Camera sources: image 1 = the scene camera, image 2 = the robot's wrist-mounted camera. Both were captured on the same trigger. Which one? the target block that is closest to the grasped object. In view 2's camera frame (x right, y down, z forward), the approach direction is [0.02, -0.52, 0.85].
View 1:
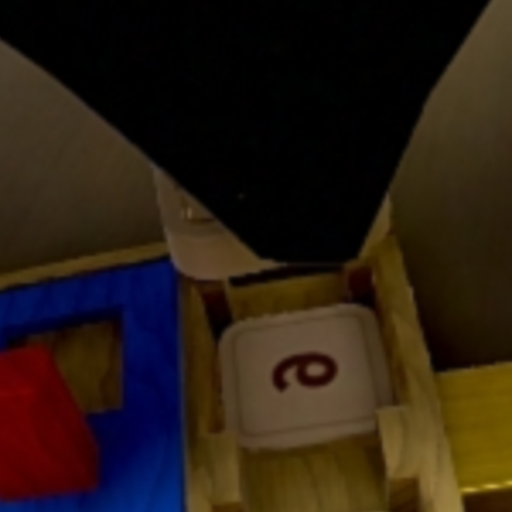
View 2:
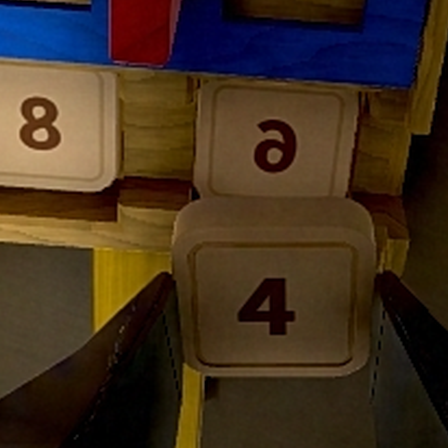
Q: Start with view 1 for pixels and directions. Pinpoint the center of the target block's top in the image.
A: [303, 372]
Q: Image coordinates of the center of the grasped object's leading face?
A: [268, 196]
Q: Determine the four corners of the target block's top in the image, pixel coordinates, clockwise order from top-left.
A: [214, 322], [374, 296], [403, 429], [223, 456]
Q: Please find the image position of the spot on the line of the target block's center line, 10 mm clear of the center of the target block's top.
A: [296, 331]
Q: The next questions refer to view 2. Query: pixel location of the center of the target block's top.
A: [274, 146]
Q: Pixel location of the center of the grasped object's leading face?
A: [274, 273]
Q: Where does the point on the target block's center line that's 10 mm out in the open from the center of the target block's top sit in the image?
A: [274, 175]
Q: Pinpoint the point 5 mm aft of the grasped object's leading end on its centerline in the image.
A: [273, 295]
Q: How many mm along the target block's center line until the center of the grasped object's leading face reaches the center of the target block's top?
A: 37.5 mm
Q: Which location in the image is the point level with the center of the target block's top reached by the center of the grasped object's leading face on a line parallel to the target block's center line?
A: [274, 145]
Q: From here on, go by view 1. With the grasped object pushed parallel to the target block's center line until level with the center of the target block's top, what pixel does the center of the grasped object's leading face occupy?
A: [302, 372]
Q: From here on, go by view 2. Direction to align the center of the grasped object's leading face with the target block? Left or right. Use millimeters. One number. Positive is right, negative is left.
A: 0.0
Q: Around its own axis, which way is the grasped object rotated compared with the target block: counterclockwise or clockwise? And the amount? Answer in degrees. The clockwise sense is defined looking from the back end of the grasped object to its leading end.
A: counterclockwise, 5°
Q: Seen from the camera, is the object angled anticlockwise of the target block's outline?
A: Yes
